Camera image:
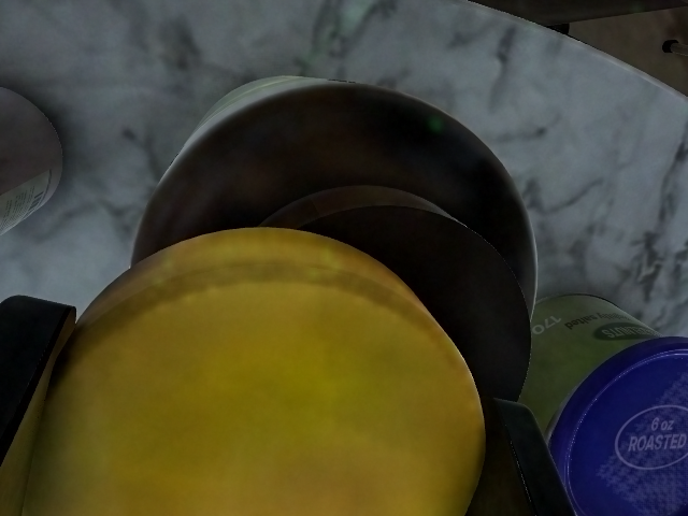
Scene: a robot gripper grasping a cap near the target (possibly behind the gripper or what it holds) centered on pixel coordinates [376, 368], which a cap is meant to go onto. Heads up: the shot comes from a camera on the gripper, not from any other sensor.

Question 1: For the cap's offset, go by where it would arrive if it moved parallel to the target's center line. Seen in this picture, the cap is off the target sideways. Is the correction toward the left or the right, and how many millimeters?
Toward the right, 18 mm

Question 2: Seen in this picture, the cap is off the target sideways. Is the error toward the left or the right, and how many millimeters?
Toward the left, 18 mm

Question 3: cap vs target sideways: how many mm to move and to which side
18 mm, right

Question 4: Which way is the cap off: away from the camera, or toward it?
away

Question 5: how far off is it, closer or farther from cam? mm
farther, 1 mm
